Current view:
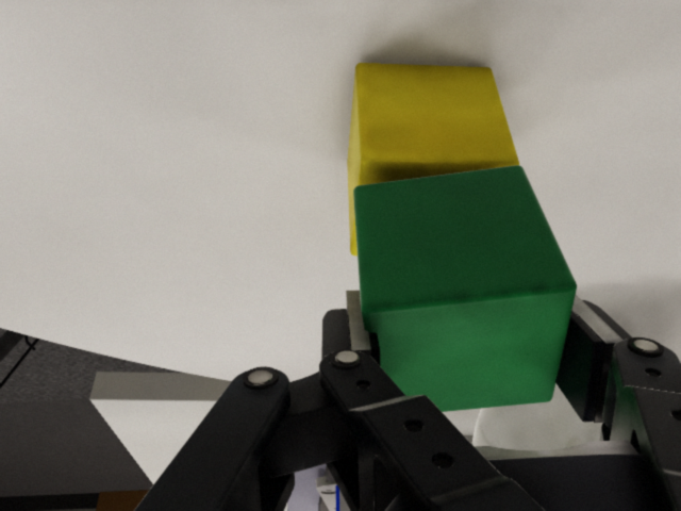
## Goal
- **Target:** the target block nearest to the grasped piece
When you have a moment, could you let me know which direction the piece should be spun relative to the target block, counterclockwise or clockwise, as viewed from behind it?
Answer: Clockwise
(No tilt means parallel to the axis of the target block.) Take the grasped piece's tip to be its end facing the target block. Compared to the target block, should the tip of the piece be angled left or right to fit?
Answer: Right.
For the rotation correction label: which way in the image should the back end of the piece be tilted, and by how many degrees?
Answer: Left, 2.6°
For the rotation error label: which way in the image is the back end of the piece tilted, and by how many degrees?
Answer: Right, 2.6°
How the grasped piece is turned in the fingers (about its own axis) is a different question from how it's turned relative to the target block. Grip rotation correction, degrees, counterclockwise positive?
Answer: -7.2°
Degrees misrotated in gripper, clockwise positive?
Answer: -7.2°
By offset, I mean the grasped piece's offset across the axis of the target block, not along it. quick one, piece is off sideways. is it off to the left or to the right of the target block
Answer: to the right
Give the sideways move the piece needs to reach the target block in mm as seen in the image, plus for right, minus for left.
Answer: -2.4 mm
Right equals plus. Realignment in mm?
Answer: -2.4 mm
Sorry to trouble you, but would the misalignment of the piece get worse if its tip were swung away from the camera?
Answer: Yes
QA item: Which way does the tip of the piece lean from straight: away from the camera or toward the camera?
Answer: The tip leans 10.0° away from the camera.
